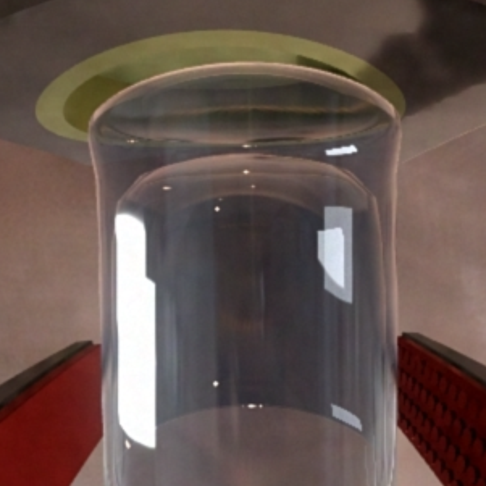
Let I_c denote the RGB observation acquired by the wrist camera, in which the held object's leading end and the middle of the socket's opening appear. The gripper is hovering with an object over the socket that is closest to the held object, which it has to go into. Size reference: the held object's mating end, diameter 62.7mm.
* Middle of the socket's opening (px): [220, 110]
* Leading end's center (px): [244, 115]
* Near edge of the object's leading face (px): [250, 56]
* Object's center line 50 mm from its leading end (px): [248, 335]
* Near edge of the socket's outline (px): [213, 46]
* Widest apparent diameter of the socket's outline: 316 px
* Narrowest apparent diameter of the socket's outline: 96 px
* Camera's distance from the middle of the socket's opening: 9.5 cm
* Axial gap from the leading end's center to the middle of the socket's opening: 1.7 mm
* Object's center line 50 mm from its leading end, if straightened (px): [245, 336]
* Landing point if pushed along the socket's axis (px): [244, 108]
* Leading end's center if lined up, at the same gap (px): [220, 116]
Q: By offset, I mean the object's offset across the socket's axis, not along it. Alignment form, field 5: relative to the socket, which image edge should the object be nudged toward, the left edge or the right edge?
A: Left edge
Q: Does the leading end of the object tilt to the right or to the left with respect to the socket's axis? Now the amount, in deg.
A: Left, 1°
